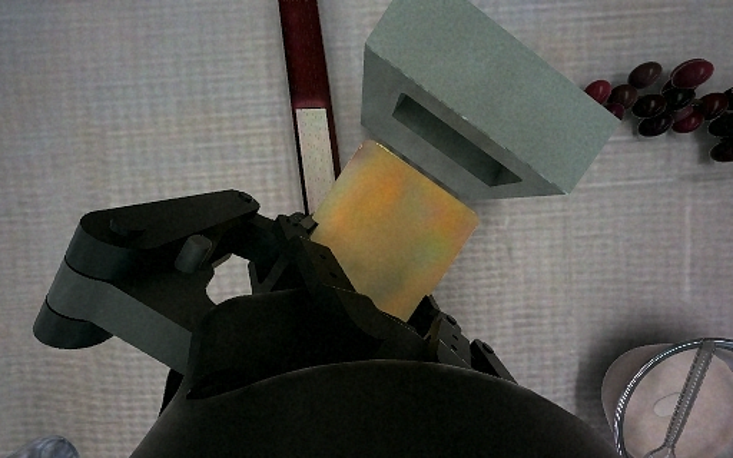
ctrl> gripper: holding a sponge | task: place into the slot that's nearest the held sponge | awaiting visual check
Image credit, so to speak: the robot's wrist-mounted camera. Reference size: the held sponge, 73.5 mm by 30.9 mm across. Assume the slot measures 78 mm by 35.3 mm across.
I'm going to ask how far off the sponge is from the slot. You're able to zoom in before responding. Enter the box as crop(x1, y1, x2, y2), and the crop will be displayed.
crop(320, 0, 620, 300)
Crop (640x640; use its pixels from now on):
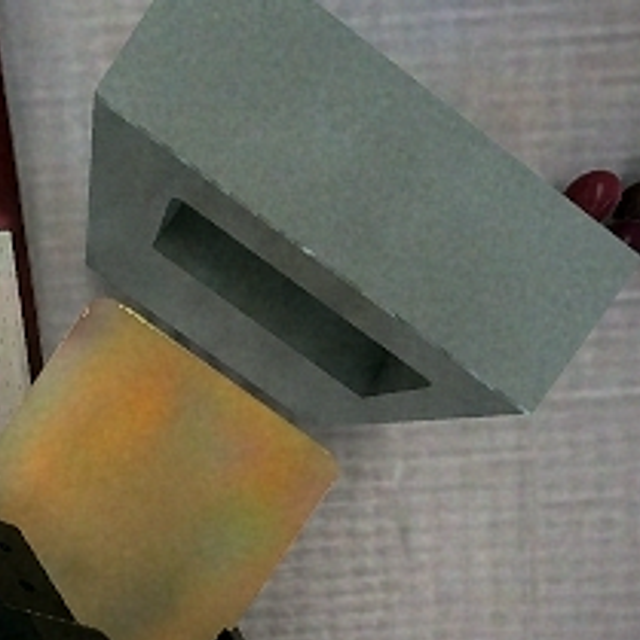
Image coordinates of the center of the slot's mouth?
(280, 309)
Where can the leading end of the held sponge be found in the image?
(211, 383)
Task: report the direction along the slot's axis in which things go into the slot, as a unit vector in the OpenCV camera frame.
[0.56, -0.83, -0.04]
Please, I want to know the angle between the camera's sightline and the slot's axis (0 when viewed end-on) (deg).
68°
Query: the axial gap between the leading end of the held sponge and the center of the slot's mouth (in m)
0.0273 m
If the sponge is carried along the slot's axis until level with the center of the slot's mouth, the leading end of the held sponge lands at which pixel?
(272, 295)
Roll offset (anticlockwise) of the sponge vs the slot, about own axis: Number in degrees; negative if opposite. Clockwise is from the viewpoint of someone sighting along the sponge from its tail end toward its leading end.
-2
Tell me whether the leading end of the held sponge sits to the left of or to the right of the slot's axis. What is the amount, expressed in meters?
left, 0.0040 m
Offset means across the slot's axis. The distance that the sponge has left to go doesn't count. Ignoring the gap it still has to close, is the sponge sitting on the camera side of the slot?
Yes
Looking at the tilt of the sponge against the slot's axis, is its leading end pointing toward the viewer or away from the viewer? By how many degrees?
away, 1°
